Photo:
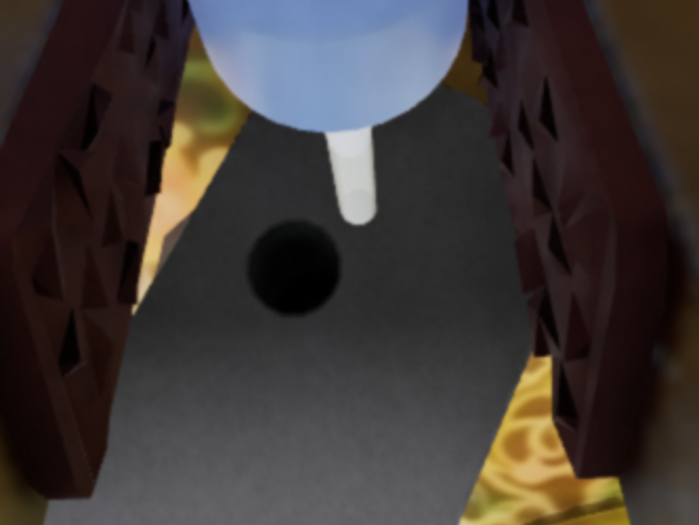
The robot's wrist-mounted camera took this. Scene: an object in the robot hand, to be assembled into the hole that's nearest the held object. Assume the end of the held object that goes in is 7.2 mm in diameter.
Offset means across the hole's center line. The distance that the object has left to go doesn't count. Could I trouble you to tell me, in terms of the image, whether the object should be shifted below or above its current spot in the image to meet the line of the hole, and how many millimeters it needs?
Below, 7 mm
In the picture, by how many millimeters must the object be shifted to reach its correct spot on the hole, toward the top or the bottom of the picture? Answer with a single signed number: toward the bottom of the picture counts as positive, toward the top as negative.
+7 mm
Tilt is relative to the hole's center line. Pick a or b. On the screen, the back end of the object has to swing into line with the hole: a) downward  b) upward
a
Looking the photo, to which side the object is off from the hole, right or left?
Right
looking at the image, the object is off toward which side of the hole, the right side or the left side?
the right side
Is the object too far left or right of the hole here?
right
